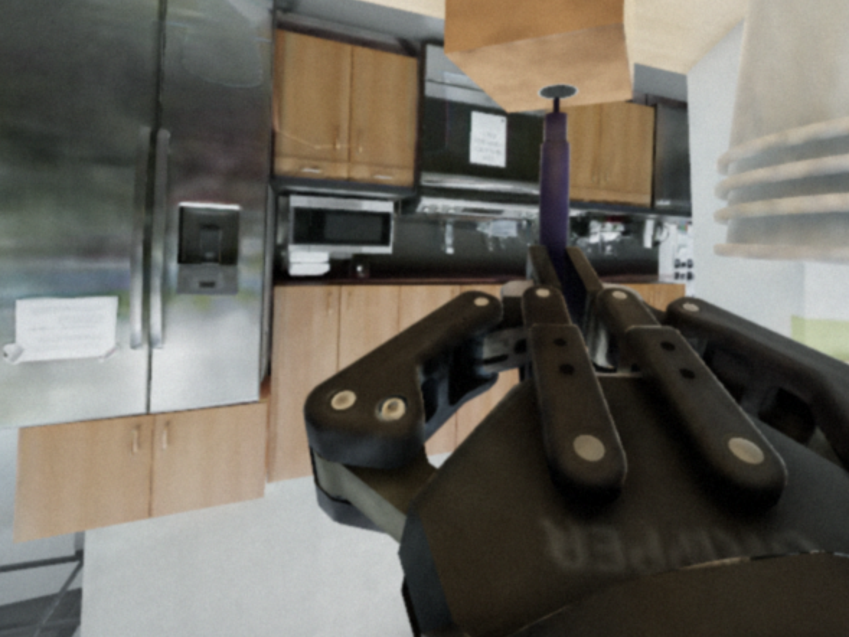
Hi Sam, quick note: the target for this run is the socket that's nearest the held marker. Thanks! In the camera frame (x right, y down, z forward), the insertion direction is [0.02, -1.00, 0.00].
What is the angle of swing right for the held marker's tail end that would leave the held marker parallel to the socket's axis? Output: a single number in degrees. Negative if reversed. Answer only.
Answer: 0
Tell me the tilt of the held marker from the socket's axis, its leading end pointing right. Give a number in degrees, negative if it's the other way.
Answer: 0
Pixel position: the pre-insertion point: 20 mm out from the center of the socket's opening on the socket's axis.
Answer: (556, 142)
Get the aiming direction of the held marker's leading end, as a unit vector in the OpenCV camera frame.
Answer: [0.03, -1.00, 0.02]
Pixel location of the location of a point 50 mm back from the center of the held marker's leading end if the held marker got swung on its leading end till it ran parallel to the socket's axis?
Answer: (553, 221)
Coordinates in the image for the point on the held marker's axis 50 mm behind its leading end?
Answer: (553, 221)
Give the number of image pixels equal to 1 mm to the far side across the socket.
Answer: 0.9
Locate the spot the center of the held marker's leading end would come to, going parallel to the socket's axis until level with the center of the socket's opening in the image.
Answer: (556, 95)
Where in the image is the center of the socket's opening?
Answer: (557, 92)
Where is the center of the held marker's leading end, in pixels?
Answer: (556, 97)
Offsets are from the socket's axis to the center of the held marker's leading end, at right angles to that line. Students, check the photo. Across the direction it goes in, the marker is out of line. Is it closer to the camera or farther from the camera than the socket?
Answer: Farther
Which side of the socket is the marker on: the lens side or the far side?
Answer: the far side
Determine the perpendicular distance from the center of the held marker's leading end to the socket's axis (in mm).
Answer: 3.3 mm
